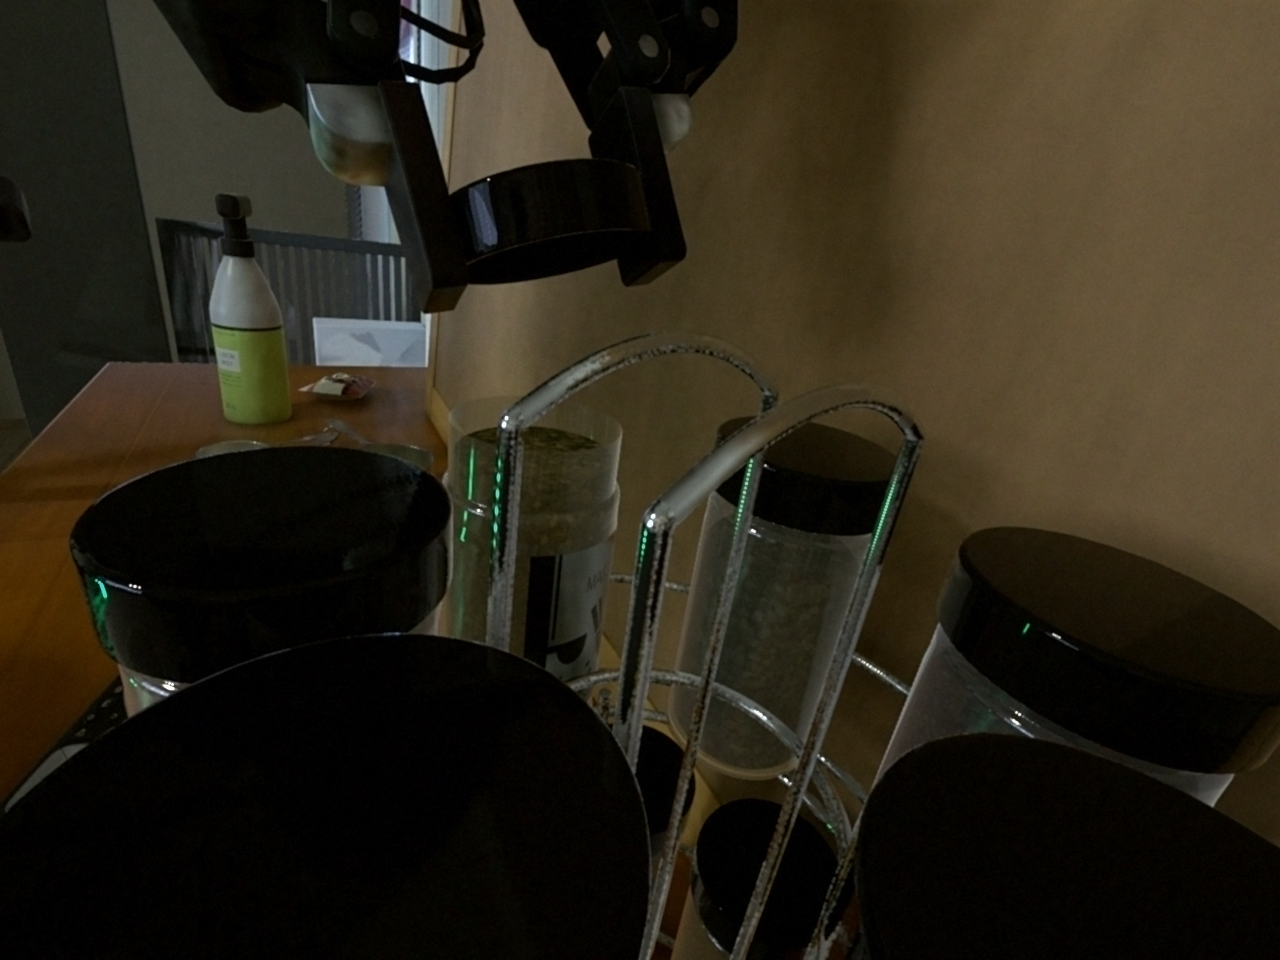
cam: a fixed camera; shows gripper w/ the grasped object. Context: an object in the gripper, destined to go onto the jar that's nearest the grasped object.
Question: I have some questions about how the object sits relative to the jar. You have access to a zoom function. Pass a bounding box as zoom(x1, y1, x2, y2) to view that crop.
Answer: zoom(320, 110, 810, 600)
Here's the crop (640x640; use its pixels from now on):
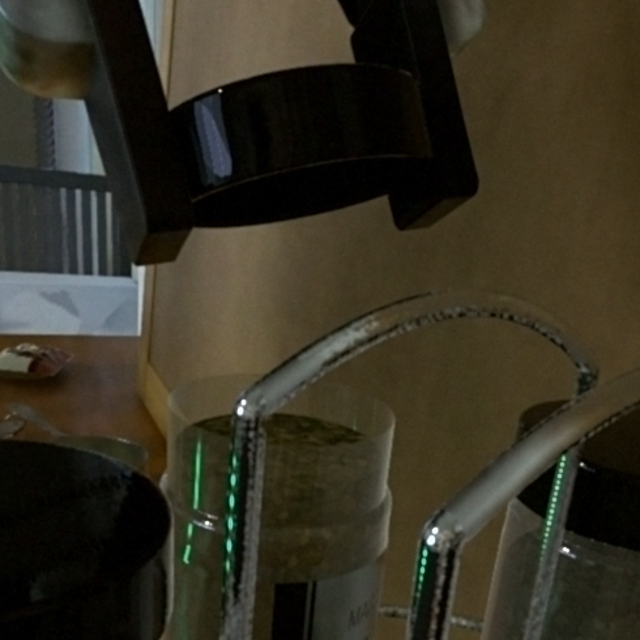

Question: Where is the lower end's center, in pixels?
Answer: (305, 195)

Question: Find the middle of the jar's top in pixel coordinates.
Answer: (281, 446)

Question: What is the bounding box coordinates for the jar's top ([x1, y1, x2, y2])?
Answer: [175, 412, 381, 488]

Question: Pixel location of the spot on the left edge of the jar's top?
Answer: (175, 437)

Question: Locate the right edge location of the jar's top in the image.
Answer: (383, 454)

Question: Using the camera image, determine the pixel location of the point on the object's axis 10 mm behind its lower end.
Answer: (291, 133)

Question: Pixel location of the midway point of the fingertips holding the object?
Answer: (313, 238)

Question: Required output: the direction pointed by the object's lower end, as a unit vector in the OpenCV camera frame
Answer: [0.21, 0.96, 0.20]

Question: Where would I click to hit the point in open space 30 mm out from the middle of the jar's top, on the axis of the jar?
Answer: (293, 277)

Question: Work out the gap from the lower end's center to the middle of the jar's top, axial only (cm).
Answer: 4.26

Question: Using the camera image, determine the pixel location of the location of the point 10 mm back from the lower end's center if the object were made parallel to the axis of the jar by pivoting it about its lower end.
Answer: (310, 130)

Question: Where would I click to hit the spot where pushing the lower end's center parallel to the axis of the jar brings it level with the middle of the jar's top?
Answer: (288, 434)

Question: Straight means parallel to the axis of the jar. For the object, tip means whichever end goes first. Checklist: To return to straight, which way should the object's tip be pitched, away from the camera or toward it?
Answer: The tip should be pitched 14° away from the camera.

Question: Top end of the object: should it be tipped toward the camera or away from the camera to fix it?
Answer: toward

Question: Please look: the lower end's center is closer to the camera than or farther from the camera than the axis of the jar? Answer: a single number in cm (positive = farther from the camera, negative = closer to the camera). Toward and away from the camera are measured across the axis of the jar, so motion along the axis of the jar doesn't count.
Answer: 0.65

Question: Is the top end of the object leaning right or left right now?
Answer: Left

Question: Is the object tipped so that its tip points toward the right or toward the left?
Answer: Its tip points toward the right.
